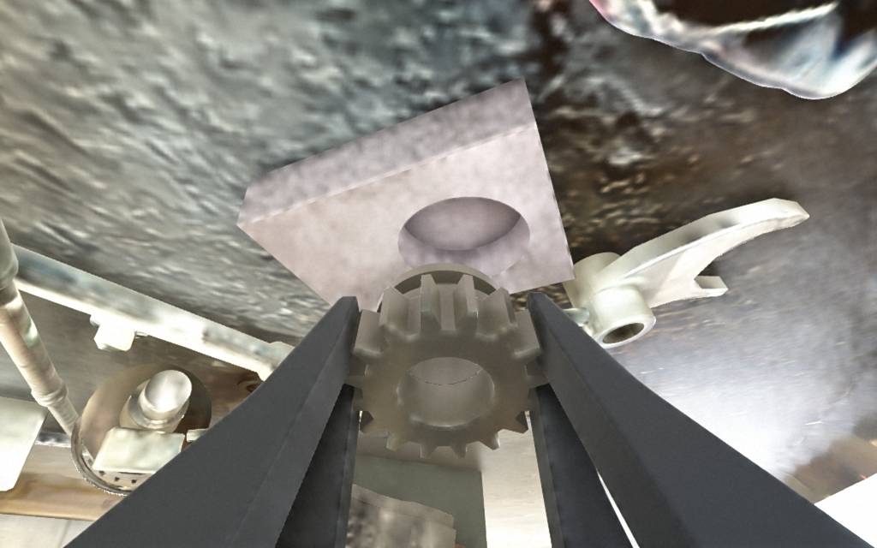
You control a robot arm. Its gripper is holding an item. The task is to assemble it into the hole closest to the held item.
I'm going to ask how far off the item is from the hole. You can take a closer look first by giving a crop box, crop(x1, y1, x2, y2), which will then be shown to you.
crop(260, 90, 610, 440)
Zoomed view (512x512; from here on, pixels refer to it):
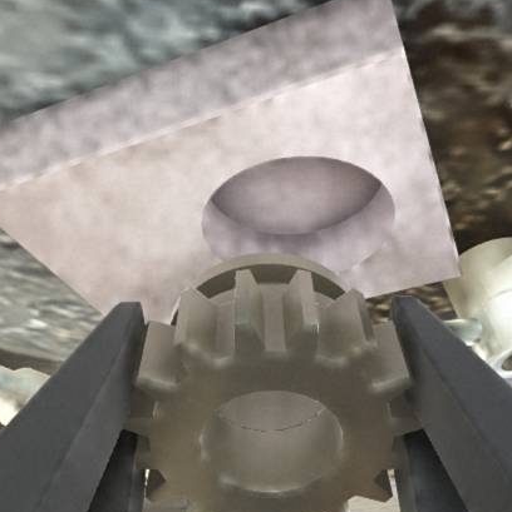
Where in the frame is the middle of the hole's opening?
(297, 225)
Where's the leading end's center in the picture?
(267, 335)
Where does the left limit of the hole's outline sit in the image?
(202, 231)
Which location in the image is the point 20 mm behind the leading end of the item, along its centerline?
(271, 432)
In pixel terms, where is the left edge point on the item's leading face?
(170, 342)
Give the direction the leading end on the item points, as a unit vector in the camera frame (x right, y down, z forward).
[-0.02, -0.54, 0.84]
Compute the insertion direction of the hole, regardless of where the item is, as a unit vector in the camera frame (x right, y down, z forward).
[-0.03, -0.81, 0.58]
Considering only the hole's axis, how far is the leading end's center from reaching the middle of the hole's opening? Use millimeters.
16 mm
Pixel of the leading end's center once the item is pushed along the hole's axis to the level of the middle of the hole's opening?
(263, 251)
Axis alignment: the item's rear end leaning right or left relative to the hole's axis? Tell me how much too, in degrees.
right, 1°
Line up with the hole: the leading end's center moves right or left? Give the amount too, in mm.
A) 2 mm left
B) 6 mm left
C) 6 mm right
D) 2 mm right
C
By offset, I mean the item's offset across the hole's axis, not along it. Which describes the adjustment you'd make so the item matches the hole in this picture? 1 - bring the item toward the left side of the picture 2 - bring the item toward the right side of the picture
2
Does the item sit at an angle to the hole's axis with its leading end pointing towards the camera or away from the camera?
away
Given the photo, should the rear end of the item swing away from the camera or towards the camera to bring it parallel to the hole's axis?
away
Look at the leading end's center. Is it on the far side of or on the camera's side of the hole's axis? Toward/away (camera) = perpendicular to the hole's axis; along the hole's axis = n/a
far side
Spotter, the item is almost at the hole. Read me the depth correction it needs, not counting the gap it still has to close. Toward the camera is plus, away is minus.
+6 mm
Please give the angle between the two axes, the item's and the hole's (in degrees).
22°
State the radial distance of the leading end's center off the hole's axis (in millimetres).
9 mm
